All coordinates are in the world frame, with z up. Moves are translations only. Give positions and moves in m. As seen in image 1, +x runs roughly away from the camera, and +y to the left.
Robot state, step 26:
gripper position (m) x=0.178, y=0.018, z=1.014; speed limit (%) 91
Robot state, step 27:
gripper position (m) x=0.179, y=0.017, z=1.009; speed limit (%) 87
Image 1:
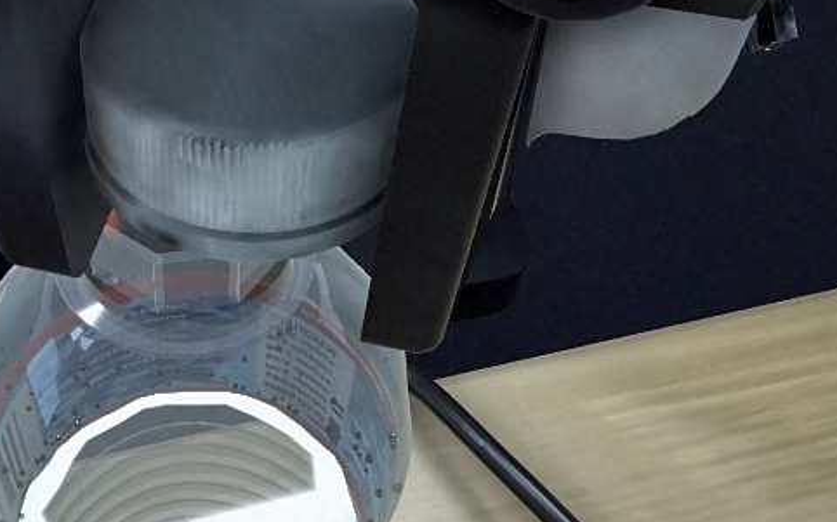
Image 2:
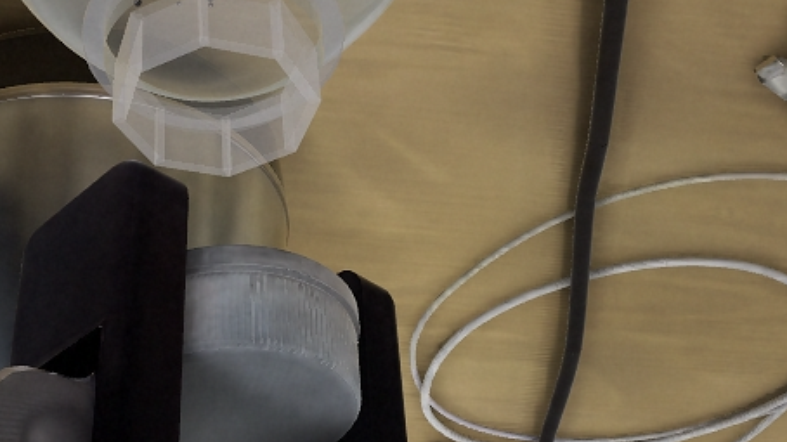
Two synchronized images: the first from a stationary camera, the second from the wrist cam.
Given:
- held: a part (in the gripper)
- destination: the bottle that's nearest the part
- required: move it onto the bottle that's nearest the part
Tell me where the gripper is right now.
x=0.179, y=0.017, z=1.009
